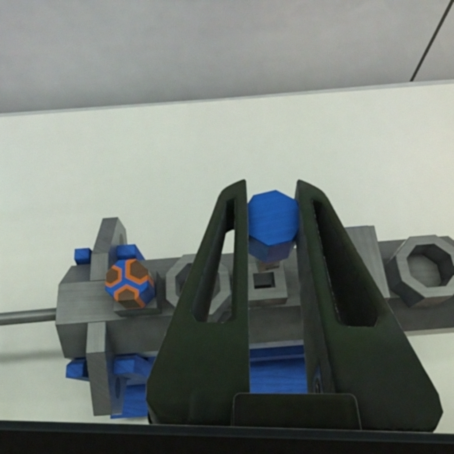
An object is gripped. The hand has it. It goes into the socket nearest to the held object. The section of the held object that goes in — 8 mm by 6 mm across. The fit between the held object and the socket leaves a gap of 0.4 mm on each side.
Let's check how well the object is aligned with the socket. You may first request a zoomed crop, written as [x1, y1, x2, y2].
[220, 200, 320, 300]
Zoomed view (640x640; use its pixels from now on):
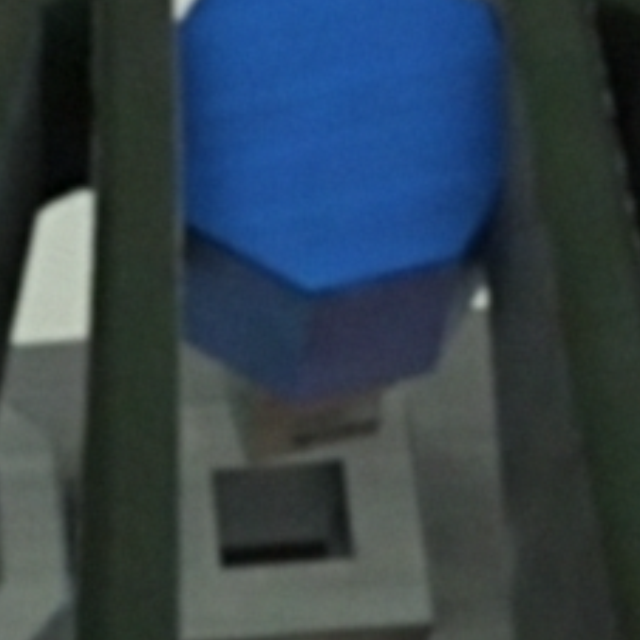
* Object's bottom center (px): [299, 402]
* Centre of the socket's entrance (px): [282, 513]
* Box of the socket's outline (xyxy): [208, 457, 356, 571]
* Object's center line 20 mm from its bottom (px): [313, 283]
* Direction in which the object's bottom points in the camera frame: [0.05, 0.38, 0.93]
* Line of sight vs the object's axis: 17 degrees
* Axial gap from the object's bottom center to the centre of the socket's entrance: 20.8 mm
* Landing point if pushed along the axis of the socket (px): [283, 502]
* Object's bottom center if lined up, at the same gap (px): [298, 414]
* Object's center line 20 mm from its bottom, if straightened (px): [319, 279]

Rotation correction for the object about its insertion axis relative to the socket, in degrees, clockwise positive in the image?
+9

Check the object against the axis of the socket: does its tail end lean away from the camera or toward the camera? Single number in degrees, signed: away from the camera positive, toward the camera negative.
-1

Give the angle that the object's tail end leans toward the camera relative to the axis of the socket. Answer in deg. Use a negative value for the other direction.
1

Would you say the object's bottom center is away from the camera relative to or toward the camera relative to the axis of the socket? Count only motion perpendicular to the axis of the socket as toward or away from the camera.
Away
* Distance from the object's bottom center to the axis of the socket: 0.7 mm
